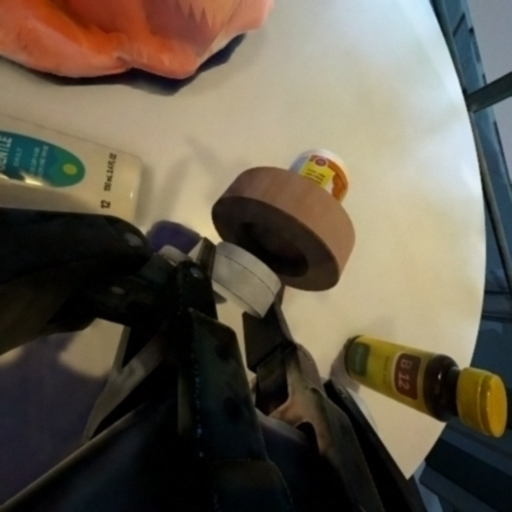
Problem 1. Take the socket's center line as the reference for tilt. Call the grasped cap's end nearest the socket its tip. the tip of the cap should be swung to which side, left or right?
left

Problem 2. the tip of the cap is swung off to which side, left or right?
right

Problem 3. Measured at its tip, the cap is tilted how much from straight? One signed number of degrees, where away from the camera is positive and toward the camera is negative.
-3.9°

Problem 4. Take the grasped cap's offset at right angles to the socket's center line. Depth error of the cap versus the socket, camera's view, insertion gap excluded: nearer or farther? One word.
farther

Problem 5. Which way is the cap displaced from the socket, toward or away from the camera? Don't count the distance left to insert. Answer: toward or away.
away

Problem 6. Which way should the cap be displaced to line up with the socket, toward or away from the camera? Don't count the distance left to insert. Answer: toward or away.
toward

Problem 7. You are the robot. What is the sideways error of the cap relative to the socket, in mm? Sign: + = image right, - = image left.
-5 mm
